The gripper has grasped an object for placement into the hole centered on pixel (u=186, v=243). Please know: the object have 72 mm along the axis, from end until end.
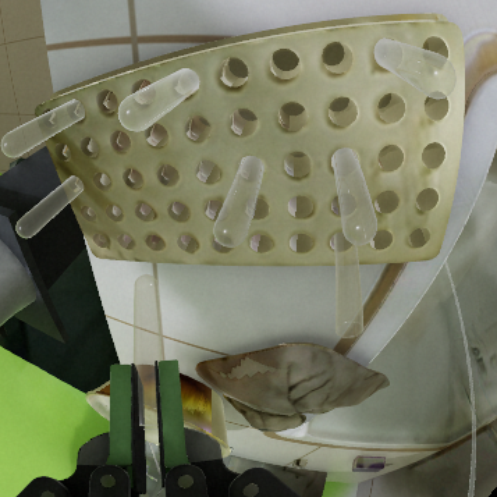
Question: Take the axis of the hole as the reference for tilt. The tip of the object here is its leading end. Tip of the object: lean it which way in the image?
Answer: Right
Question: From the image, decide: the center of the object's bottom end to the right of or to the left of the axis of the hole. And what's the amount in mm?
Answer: 10 mm left
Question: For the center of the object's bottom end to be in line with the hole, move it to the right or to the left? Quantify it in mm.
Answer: 10 mm right
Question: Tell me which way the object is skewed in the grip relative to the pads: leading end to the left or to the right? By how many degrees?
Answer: 1 degree right
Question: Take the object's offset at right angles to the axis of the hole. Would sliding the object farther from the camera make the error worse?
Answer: No
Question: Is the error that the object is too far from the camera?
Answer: No
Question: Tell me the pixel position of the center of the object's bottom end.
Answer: [145, 276]
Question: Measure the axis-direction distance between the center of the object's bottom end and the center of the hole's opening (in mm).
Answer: 36
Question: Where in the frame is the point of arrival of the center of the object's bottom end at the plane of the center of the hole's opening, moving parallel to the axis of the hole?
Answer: [172, 232]
